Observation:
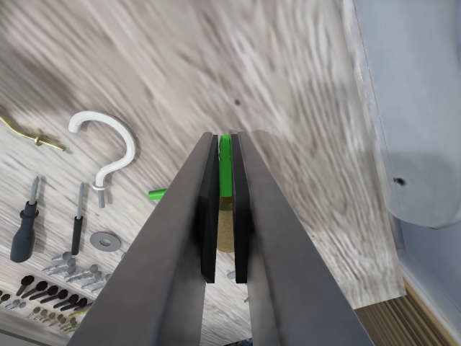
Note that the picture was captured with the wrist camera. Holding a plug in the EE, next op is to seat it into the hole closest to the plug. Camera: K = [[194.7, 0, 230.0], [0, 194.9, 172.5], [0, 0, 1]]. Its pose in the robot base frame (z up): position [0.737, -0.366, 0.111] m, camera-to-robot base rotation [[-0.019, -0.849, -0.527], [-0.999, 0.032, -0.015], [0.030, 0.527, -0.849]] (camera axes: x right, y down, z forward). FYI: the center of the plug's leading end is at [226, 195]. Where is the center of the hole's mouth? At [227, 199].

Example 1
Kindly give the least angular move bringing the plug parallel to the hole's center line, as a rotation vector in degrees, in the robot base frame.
[0, -23, 0]

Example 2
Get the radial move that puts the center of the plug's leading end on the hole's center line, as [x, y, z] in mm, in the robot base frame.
[0.0, -0.2, -4.2]

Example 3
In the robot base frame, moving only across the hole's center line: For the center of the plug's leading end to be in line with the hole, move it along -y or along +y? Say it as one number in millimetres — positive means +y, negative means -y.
-0.2

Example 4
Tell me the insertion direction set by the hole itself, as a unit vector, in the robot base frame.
[-1.00, 0.00, 0.00]

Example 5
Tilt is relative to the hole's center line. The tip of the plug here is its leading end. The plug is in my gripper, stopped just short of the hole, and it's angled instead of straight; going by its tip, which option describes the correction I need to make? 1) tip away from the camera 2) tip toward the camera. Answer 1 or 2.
1

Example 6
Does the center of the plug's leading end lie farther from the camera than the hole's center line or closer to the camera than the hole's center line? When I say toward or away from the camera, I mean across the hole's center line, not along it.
closer

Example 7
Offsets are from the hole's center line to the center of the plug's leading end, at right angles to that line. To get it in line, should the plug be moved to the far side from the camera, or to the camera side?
To the far side from the camera, 4.2 mm.

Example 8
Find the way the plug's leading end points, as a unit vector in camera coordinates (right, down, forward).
[0.02, 0.99, 0.16]

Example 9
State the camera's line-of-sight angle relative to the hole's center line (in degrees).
51

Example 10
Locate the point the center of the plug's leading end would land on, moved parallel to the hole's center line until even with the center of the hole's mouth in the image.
[226, 204]

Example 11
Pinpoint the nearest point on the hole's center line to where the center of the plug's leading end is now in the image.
[226, 189]
